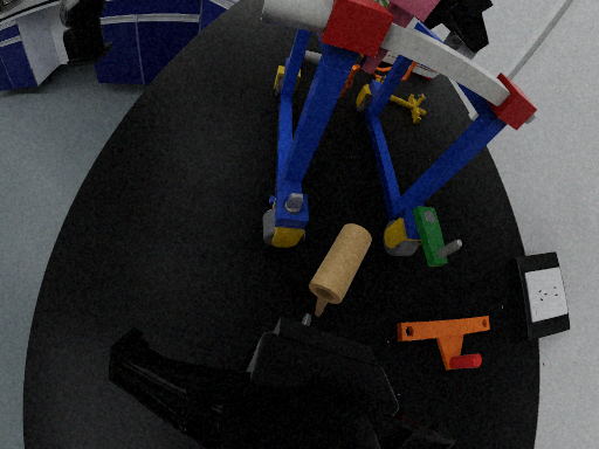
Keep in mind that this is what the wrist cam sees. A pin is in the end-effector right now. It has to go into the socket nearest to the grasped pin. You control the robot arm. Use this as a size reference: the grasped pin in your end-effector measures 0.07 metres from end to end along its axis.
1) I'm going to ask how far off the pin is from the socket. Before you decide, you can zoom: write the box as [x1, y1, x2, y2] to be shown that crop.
[250, 240, 370, 360]
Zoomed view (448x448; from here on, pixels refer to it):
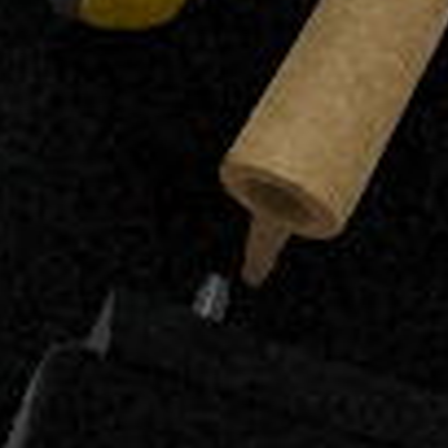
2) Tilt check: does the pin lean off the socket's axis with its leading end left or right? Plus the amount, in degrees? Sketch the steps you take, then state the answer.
Leading end at (218, 277)
10 mm back along its center line: (203, 323)
If it were straight, that would be at (193, 319)
The difference has a component of 11.0 px right
At about 5.13 px/mm, that's 11.0 / 5.13 = 2.1 mm
Its back end leans asin(2.1 / 10) = 12° that way, so its leading end points left
So: Left, 12 degrees
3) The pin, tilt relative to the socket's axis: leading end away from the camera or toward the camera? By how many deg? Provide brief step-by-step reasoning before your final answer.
If it were straight, the pin would be seen about 75° from end-on
It's seen about 73° from end-on
Its back end leans 75 - 73 = 2° toward the camera, so its leading end points away from the camera
So: Away, 2 degrees
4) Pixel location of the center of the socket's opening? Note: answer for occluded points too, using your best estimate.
(278, 202)
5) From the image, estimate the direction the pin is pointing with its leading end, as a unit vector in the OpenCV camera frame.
[0.30, -0.76, 0.57]
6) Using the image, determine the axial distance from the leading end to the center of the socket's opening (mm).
18.0 mm
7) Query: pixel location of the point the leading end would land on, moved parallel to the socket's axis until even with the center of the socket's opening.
(261, 205)
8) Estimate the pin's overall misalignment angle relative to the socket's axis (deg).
12 degrees
